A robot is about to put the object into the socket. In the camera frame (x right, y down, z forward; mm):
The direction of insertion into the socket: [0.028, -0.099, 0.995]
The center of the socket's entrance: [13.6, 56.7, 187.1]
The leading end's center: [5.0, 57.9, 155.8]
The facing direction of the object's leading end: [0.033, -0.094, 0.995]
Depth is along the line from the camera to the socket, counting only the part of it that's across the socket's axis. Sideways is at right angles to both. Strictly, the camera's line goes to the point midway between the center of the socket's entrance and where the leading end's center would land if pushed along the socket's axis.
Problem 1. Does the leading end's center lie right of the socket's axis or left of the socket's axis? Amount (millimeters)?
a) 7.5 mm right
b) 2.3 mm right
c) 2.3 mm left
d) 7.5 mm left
d

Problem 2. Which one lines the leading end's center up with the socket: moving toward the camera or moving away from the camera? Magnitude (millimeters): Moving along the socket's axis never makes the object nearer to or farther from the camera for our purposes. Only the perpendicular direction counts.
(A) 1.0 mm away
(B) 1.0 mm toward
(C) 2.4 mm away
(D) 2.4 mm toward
C

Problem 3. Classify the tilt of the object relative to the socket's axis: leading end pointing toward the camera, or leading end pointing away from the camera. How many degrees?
0°

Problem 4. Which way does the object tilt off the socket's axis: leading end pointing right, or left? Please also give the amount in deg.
0°
